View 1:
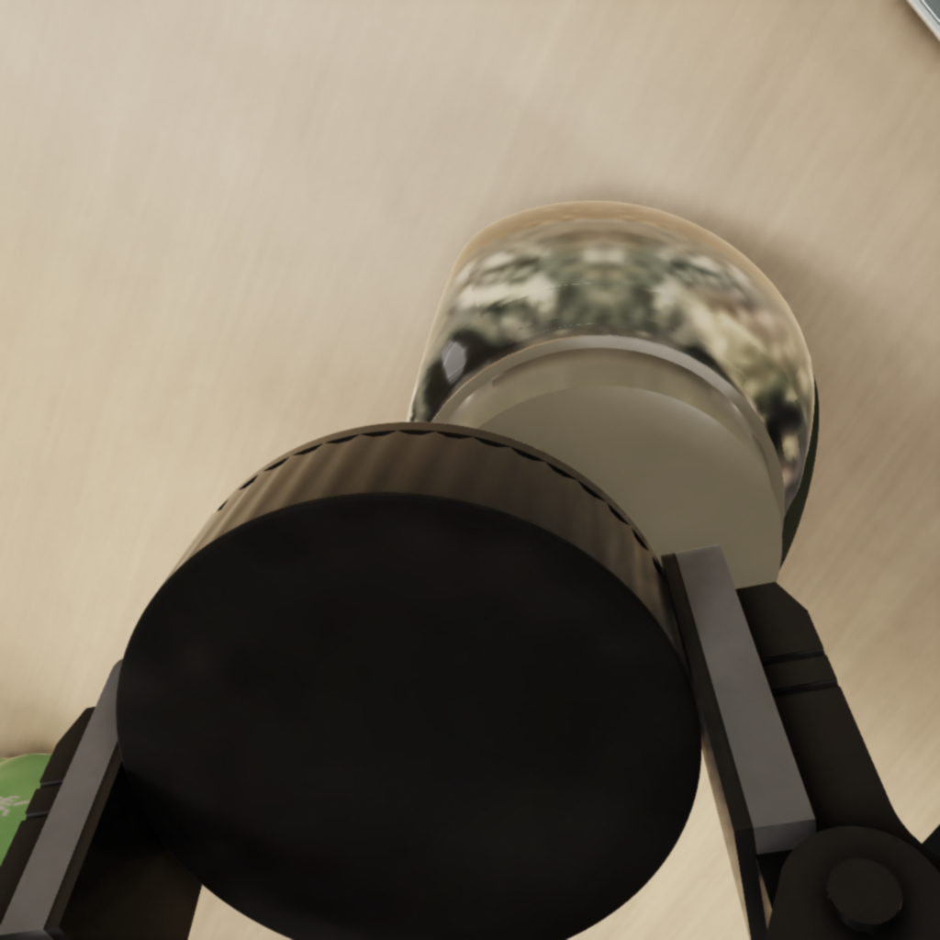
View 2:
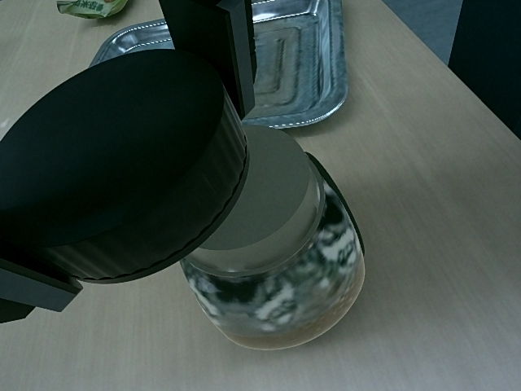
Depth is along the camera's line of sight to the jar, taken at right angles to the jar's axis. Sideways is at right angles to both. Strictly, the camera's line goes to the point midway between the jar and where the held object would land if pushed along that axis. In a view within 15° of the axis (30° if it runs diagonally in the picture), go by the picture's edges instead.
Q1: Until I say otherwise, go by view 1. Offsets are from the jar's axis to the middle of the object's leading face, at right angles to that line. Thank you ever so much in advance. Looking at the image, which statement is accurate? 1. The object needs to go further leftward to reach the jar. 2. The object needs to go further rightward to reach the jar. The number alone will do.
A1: 2

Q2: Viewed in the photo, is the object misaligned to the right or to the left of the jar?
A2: Left

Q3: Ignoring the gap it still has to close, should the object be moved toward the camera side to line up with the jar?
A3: Yes

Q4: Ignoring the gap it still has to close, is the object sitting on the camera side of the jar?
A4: No
